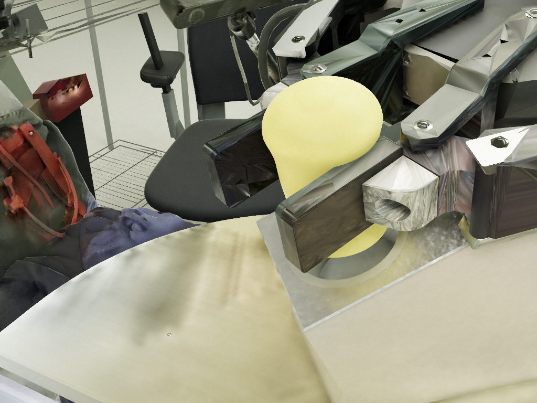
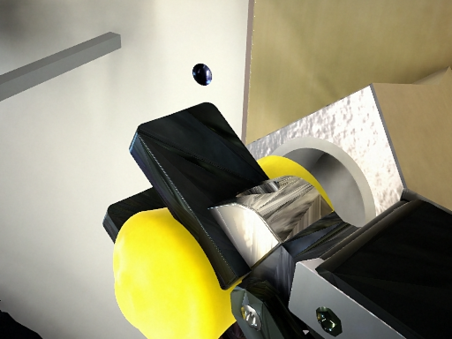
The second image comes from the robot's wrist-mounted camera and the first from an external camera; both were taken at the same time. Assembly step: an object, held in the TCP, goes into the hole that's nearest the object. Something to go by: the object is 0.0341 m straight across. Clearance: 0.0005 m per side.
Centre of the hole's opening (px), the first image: [345, 236]
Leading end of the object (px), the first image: [335, 216]
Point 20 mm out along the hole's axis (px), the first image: [325, 194]
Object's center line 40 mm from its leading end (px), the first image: [320, 118]
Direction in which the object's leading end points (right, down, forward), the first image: [0.18, 0.68, 0.71]
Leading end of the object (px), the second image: [288, 216]
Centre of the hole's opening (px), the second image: [309, 210]
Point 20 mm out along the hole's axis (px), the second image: [259, 223]
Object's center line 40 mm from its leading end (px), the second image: [162, 284]
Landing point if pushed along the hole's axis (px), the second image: [310, 210]
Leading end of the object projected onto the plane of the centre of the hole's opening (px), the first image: [345, 235]
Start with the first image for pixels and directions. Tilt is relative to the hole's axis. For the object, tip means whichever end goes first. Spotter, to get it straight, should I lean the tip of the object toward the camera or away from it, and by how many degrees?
Toward the camera, 7.4°
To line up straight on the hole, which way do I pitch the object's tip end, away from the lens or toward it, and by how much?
Toward the lens, 7.4°
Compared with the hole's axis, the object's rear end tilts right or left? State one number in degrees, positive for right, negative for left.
11.1
